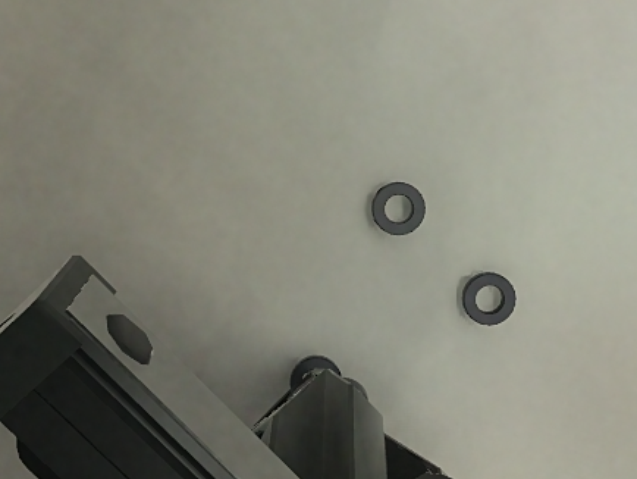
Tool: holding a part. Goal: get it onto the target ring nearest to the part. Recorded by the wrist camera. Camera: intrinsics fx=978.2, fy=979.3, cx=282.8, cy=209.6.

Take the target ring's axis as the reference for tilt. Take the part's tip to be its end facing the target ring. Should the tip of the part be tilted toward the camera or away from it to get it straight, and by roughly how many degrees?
Away from the camera, 12°
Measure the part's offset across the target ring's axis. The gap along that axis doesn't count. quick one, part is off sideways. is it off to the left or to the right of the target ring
to the right
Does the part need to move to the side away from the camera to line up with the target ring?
No
